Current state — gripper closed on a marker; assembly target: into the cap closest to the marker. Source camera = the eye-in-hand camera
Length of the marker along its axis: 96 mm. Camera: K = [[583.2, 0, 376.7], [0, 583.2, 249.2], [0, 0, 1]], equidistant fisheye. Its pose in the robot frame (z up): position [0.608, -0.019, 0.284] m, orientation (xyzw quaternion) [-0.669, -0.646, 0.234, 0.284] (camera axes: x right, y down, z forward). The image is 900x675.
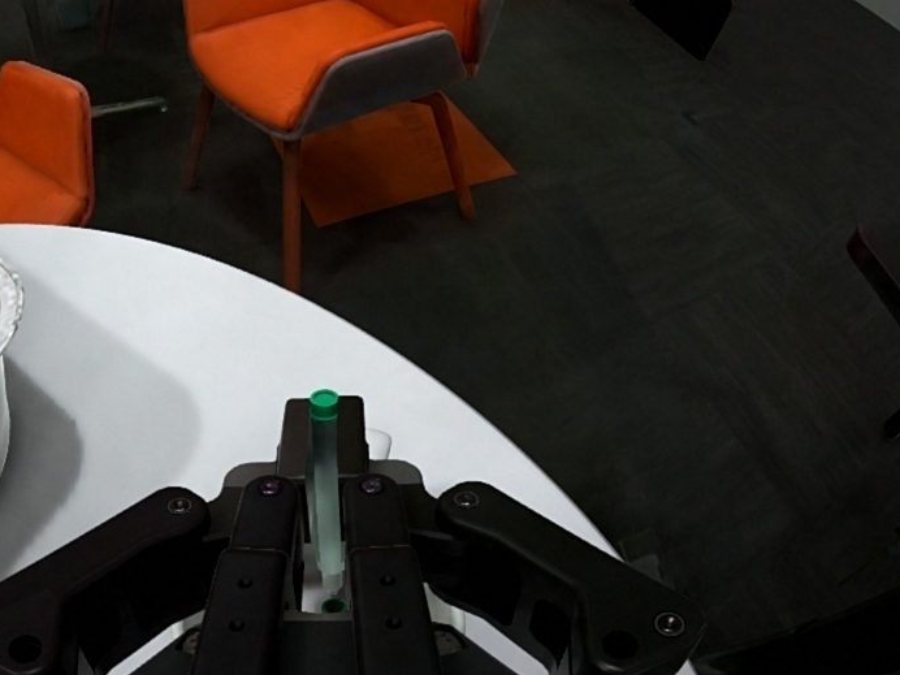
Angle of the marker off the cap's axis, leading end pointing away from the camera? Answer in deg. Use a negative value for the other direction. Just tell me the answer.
8
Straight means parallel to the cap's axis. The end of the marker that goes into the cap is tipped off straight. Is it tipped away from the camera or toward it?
away
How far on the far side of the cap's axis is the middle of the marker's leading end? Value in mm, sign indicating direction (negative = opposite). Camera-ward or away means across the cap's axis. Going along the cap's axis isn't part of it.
-2
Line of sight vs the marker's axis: 33°
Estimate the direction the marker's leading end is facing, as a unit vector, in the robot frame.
[0.41, 0.01, -0.91]
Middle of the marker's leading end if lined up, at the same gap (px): (333, 592)
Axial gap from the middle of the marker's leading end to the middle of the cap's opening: 9 mm
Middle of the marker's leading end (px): (333, 596)
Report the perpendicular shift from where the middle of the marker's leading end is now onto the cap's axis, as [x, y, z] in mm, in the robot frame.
[-1.8, 0.2, -1.2]
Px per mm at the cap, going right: 2.6
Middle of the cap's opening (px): (334, 606)
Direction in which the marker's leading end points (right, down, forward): [-0.02, 0.92, 0.39]
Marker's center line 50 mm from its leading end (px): (328, 511)
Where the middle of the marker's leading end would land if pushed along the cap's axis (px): (334, 611)
